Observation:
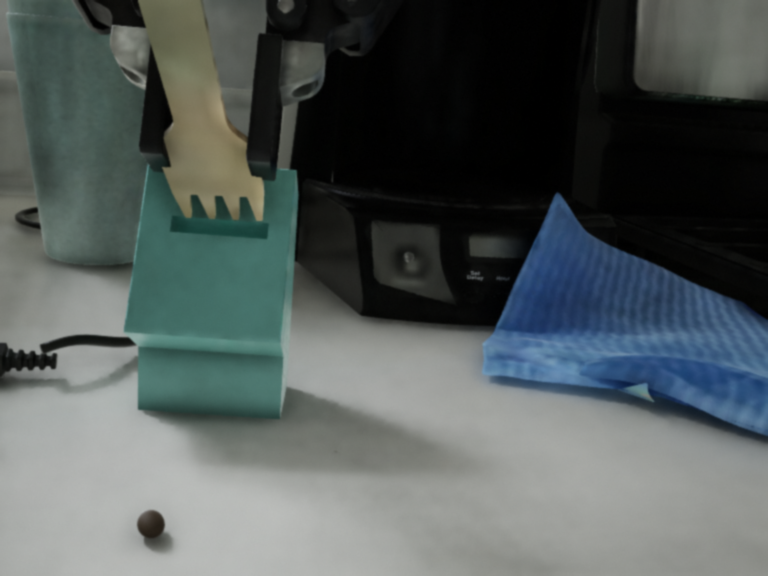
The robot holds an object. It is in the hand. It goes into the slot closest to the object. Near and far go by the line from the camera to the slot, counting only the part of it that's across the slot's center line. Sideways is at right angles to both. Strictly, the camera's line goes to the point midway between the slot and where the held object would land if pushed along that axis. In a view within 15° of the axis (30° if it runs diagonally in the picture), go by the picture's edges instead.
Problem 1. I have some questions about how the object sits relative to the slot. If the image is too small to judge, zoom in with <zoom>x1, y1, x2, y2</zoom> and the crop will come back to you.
<zoom>110, 20, 380, 290</zoom>
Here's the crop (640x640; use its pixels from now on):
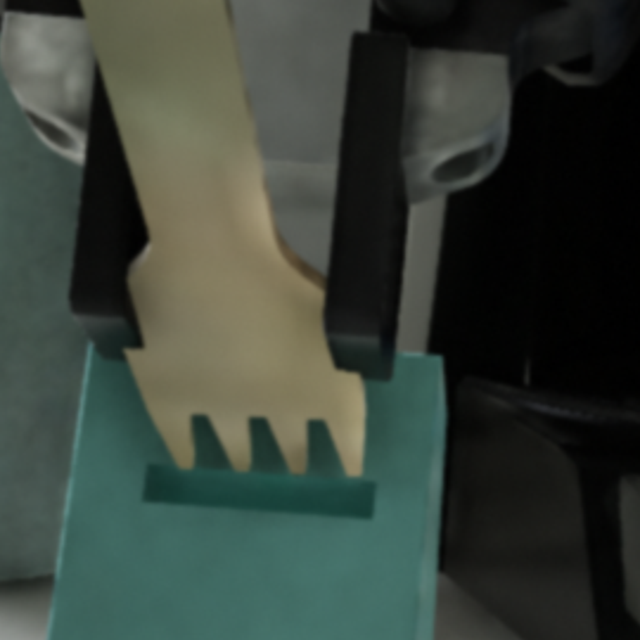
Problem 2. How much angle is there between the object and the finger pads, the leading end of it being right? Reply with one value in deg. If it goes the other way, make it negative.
2
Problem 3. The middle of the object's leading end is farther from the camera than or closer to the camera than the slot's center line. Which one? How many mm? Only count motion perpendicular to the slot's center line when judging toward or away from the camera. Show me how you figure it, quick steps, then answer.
Leading end at (271, 466), slot at (259, 491)
Gap along the axis ≈ 5.0 mm
Pushed straight in, it lands at (275, 478)
Its miss has a component of 7.8 px farther from the camera
Scale that way ≈ 6.8 px/mm
Offset = 7.8 / 6.8 = 1.1 mm
So: farther, 1.1 mm
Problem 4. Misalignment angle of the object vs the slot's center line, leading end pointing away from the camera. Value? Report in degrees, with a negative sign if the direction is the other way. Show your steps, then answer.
Leading end at (271, 466)
50 mm back along its center line: (215, 238)
If it were straight, that would be at (220, 310)
The difference has a component of 74.4 px farther from the camera
At about 8.11 px/mm, that's 74.4 / 8.11 = 9.2 mm
Its rear end leans asin(9.2 / 50) = 11° that way, so its leading end points closer to the camera
So: -11
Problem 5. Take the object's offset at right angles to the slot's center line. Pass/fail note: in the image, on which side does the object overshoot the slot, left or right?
Right
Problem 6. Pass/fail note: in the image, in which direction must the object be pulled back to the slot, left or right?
Left
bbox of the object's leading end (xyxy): [177, 455, 363, 476]
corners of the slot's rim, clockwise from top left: (146, 463), (376, 481), (372, 519), (141, 501)
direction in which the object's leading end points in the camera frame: [-0.04, 0.44, 0.90]
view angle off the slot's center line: 21°
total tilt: 11°
